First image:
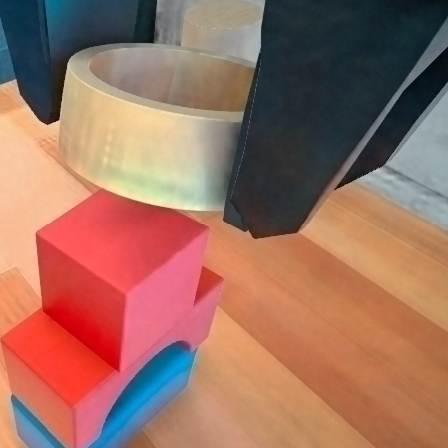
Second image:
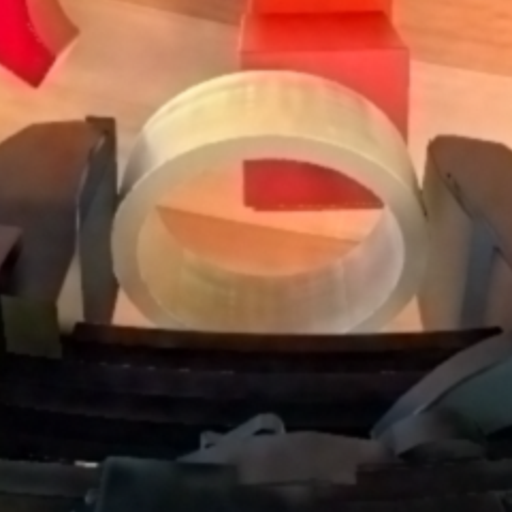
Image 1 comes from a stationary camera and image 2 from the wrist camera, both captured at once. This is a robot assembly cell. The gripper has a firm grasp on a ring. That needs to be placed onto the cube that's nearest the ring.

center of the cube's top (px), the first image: (120, 228)
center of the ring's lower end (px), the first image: (164, 155)
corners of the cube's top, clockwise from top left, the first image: (32, 231), (115, 175), (212, 225), (126, 295)
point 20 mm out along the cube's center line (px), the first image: (123, 156)
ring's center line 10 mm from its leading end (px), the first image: (178, 102)
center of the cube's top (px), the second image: (325, 132)
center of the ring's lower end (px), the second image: (269, 192)
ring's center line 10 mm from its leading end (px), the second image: (270, 238)
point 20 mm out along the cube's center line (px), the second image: (336, 178)
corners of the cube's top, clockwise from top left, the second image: (237, 51), (412, 47), (408, 204), (242, 210)
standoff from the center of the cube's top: 25 mm
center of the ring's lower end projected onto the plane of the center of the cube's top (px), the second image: (267, 133)
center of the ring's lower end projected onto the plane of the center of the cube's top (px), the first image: (153, 248)
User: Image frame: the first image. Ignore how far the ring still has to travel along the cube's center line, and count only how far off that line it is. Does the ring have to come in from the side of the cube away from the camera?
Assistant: No
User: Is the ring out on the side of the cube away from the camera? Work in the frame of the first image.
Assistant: No
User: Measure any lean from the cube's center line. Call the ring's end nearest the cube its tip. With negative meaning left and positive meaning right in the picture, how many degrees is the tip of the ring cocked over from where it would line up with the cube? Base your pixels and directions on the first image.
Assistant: -9°
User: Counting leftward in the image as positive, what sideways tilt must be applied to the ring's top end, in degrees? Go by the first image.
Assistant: 9°
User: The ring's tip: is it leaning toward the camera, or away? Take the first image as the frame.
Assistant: toward
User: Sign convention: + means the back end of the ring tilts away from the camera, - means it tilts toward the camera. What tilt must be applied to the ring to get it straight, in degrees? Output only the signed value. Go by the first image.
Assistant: -11
